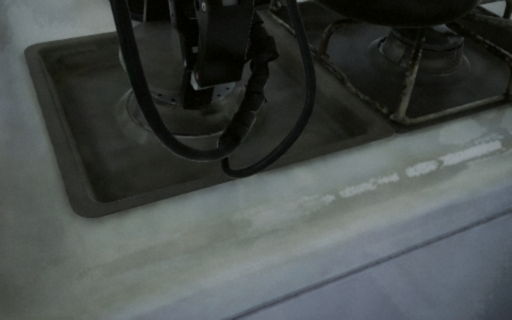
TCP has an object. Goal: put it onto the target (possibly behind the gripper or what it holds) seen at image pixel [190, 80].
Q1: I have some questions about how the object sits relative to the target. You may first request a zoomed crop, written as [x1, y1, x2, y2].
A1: [80, 0, 280, 200]
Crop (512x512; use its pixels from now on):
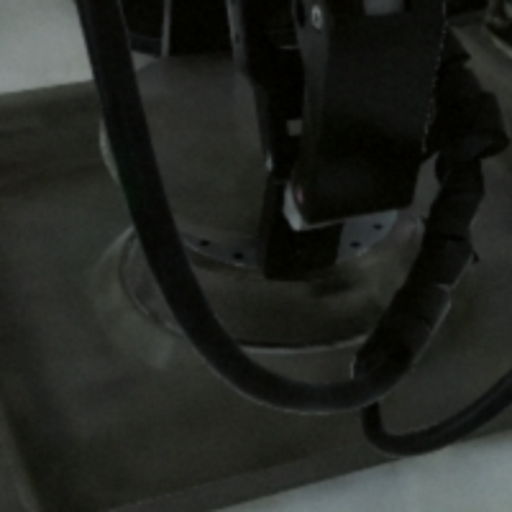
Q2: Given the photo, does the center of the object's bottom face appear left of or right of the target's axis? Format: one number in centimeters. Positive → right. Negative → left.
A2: -1.06
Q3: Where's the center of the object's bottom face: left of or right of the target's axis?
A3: left
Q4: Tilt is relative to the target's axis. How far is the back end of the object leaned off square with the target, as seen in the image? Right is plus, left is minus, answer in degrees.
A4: 8°
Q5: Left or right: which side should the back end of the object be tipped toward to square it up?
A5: Left
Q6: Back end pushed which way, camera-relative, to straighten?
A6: Away from the camera.
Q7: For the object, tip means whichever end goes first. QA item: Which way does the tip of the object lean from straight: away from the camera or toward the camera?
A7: The tip leans 13° away from the camera.
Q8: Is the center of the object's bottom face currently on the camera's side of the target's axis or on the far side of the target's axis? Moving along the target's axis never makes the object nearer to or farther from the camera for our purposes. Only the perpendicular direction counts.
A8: far side
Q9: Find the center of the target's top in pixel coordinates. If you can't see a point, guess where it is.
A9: (283, 204)
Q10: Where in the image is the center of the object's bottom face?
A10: (244, 147)
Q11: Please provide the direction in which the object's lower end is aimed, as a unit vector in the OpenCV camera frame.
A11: [-0.21, 0.61, 0.76]
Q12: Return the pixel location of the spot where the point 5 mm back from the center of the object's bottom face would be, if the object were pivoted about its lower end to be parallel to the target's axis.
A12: (243, 132)
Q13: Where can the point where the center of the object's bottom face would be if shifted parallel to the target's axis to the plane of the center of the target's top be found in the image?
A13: (246, 191)
